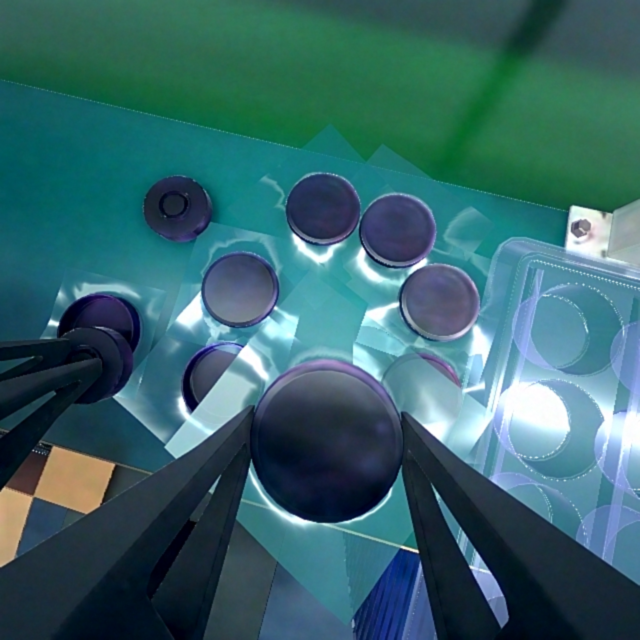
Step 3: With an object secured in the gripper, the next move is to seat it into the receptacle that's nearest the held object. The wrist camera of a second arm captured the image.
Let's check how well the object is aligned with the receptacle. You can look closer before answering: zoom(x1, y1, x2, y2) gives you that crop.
zoom(10, 250, 240, 480)
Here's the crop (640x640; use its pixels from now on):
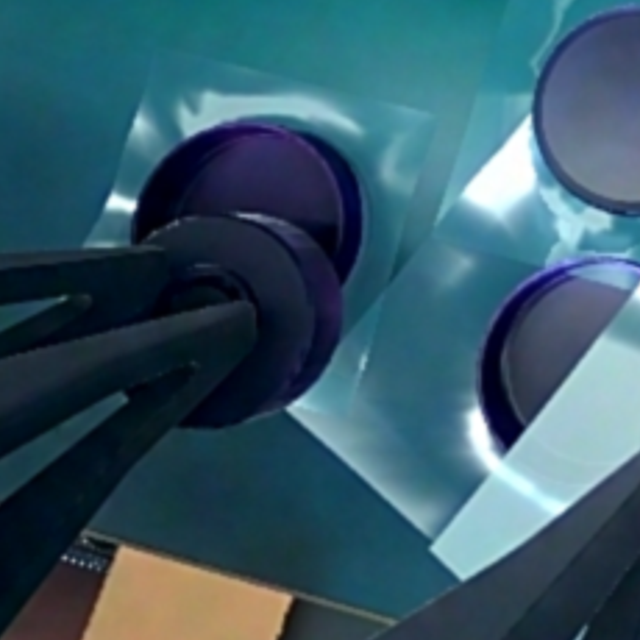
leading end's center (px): [248, 316]
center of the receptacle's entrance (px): [236, 226]
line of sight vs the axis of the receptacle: 44 degrees
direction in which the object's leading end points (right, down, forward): [0.01, 0.08, 1.00]
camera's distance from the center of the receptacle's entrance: 26.0 cm
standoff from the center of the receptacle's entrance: 6.7 mm
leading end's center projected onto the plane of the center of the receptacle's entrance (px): [271, 314]
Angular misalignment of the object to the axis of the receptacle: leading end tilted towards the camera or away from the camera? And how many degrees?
0 degrees
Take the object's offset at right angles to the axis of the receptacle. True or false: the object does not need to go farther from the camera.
False
